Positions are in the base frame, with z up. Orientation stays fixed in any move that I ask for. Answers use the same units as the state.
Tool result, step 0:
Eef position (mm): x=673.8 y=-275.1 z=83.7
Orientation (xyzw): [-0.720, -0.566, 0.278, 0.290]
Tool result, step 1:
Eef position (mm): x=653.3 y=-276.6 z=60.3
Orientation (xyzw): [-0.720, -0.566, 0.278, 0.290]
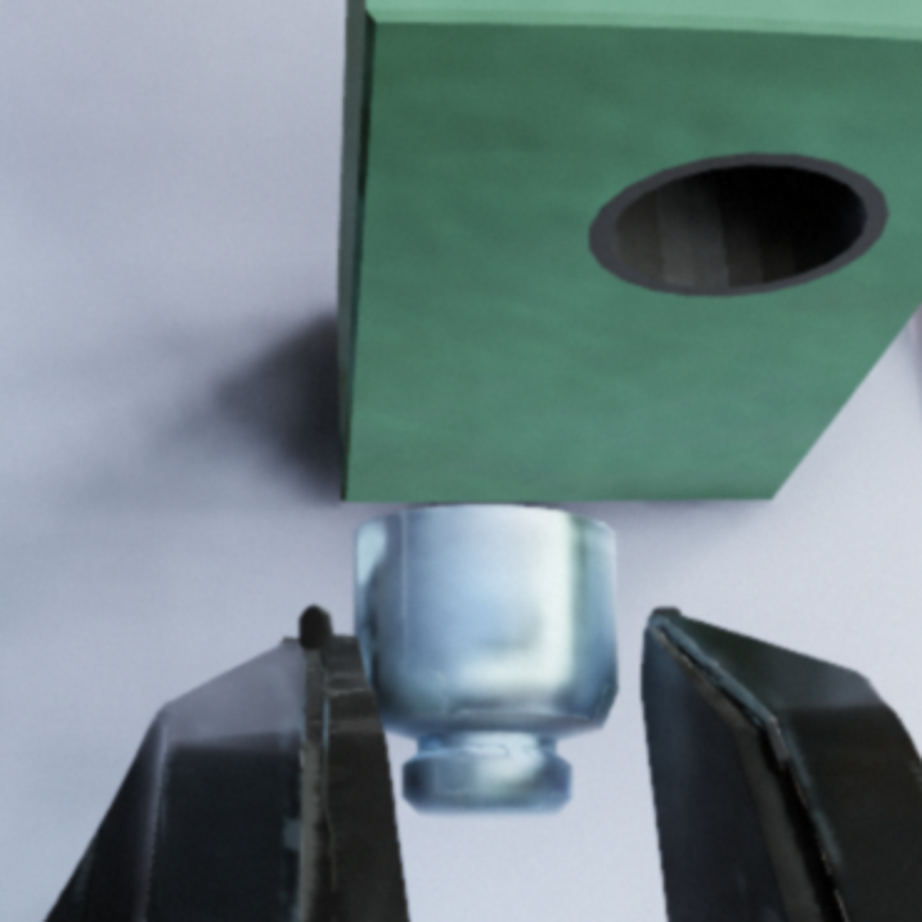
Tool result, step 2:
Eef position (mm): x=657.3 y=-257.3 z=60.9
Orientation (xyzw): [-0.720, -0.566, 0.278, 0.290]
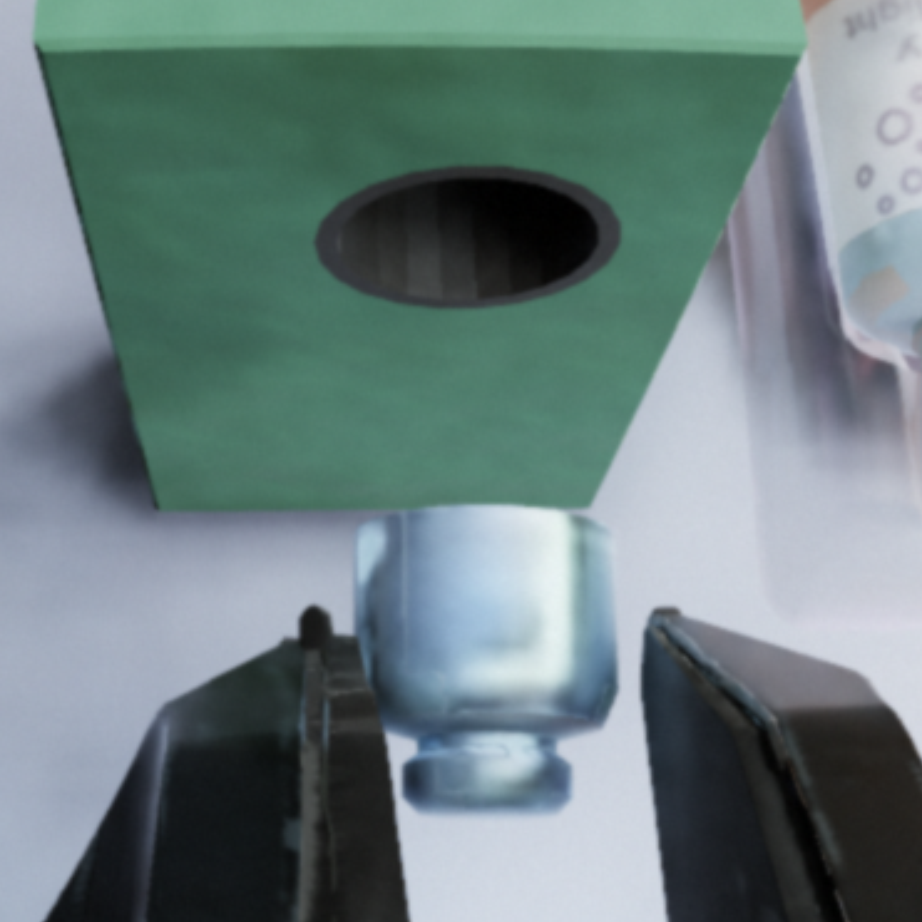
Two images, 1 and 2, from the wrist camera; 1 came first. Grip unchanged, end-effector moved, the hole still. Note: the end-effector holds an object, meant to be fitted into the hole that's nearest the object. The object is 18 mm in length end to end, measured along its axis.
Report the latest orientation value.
[-0.720, -0.566, 0.278, 0.290]
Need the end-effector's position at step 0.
x=673.8 y=-275.1 z=83.7
